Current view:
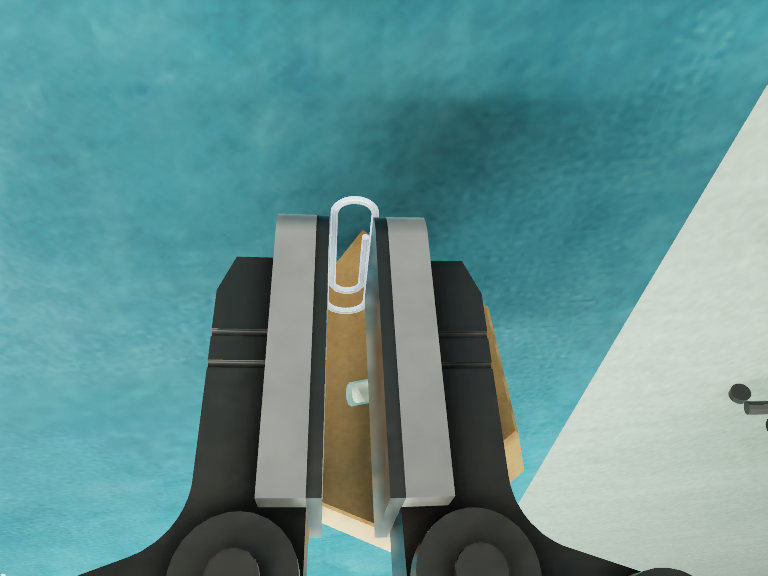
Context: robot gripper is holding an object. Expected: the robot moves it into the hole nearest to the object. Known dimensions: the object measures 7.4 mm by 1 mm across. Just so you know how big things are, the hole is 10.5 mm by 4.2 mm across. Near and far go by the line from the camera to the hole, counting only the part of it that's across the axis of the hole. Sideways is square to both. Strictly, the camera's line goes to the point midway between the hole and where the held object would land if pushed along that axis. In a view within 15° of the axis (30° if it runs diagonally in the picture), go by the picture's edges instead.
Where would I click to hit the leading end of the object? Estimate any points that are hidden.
[344, 312]

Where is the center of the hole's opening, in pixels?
[378, 388]

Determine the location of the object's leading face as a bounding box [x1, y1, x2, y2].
[326, 309, 363, 315]

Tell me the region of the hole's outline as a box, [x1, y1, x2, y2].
[352, 374, 406, 402]

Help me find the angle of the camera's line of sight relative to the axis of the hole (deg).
30 degrees

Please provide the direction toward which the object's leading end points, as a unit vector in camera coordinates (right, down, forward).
[-0.08, 0.56, 0.83]

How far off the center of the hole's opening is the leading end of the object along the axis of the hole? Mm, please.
24 mm

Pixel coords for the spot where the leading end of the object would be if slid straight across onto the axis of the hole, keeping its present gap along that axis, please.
[345, 322]

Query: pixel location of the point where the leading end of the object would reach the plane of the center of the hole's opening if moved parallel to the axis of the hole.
[378, 379]

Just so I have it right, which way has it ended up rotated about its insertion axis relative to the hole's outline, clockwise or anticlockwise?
Clockwise

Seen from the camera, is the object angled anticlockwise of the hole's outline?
No

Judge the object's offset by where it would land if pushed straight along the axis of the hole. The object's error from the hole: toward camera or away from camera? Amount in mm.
Away from camera, 2 mm.

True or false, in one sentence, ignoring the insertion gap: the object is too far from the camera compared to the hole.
True, it is too far from the camera.

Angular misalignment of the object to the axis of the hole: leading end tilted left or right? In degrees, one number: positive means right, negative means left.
-15

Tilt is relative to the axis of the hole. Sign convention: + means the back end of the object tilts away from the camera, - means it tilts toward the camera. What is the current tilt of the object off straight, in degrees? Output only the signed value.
-9
